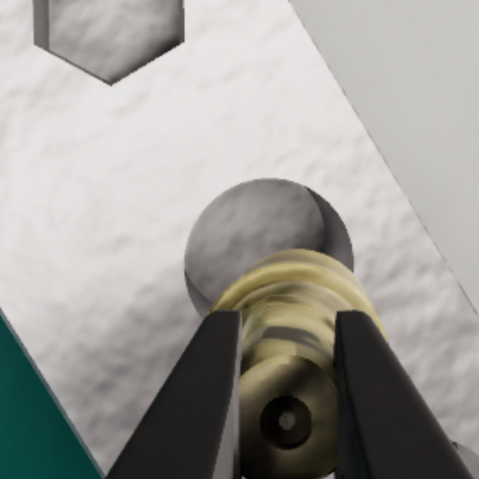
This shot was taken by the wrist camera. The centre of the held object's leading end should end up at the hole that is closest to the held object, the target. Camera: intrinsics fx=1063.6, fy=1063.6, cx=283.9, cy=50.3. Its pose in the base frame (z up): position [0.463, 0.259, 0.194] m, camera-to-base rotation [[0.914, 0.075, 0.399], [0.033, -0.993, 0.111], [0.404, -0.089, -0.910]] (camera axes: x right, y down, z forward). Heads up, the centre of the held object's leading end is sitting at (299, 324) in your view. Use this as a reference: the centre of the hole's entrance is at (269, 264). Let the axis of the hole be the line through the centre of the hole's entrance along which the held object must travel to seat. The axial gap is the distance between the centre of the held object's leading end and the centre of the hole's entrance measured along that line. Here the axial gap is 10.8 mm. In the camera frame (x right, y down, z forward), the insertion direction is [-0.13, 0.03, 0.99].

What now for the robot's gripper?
Swing the held object's back end 10.3 degrees to the right, pivoting on its leading end. Shift the held object 2.7 mm to the left and 6.1 mm toward the top of the picture. Then slide it straight in.
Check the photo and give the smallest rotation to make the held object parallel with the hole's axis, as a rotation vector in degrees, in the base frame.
[-1, 10, 1]
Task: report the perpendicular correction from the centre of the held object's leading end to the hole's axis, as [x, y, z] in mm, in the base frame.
[-2.9, 6.0, -0.4]
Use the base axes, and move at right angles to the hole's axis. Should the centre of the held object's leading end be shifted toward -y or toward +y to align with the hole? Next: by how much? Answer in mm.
6.0 mm +y
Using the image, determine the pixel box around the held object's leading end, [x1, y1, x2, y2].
[224, 248, 374, 401]
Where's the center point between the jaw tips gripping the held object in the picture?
(288, 357)
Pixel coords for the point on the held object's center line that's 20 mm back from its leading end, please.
(292, 365)
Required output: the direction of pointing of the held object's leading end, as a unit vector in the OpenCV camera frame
[0.05, 0.03, 1.00]
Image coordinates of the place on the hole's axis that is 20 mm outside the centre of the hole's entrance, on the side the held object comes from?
(288, 292)
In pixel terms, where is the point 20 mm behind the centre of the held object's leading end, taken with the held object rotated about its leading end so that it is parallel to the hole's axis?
(324, 364)
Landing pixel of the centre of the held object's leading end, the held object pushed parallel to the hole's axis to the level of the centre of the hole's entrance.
(288, 307)
